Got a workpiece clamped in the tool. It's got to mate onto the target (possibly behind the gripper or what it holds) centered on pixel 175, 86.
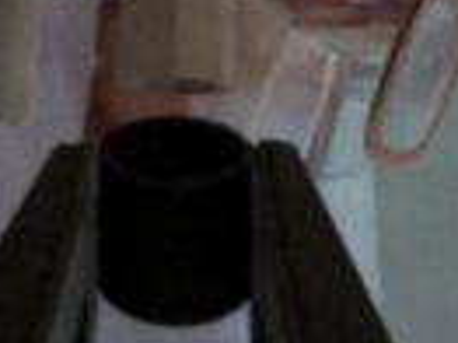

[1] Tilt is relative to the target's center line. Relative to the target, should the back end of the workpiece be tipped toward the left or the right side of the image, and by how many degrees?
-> Toward the left side, 2 degrees
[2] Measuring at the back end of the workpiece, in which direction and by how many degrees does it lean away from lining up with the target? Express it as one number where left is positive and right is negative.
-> -2°
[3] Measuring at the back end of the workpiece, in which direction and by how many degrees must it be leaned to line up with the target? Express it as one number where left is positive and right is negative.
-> +2°
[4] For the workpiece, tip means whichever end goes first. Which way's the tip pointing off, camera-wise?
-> Toward the camera.
